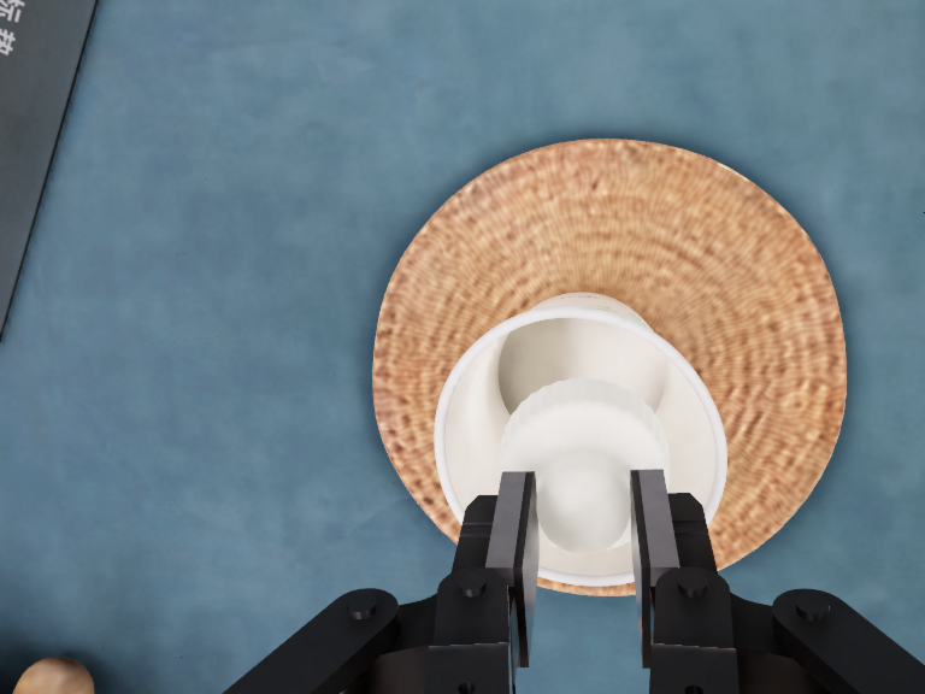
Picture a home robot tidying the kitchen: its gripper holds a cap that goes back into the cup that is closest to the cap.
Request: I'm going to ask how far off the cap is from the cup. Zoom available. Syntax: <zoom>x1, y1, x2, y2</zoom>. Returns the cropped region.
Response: <zoom>270, 140, 790, 660</zoom>
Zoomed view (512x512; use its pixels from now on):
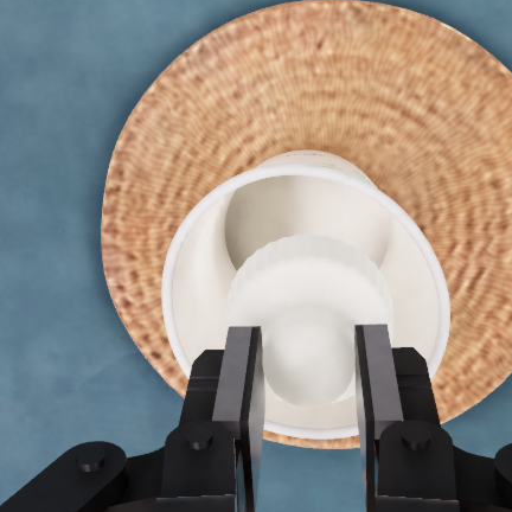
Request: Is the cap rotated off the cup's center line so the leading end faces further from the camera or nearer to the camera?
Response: Nearer
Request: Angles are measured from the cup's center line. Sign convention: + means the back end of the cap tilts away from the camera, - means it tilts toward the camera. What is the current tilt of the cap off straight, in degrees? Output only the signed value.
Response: +7
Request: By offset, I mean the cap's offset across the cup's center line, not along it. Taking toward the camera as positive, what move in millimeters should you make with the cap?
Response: -4.6 mm
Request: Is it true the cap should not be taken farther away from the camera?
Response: No
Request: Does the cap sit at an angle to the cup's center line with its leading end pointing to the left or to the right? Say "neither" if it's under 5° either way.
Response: neither
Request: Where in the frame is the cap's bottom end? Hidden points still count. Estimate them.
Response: x=308, y=309
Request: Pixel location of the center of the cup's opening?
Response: x=304, y=307
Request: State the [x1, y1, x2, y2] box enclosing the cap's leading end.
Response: [227, 233, 391, 380]
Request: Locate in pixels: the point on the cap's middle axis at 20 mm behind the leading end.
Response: x=308, y=350
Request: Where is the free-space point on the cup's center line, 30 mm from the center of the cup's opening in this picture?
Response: x=302, y=351
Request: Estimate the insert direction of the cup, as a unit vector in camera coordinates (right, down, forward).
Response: [0.13, -0.23, 0.97]
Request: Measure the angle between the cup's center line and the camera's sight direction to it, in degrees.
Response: 19
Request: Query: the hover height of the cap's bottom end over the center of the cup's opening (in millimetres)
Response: 14.2
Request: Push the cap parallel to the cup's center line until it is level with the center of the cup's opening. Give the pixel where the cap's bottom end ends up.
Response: x=309, y=290
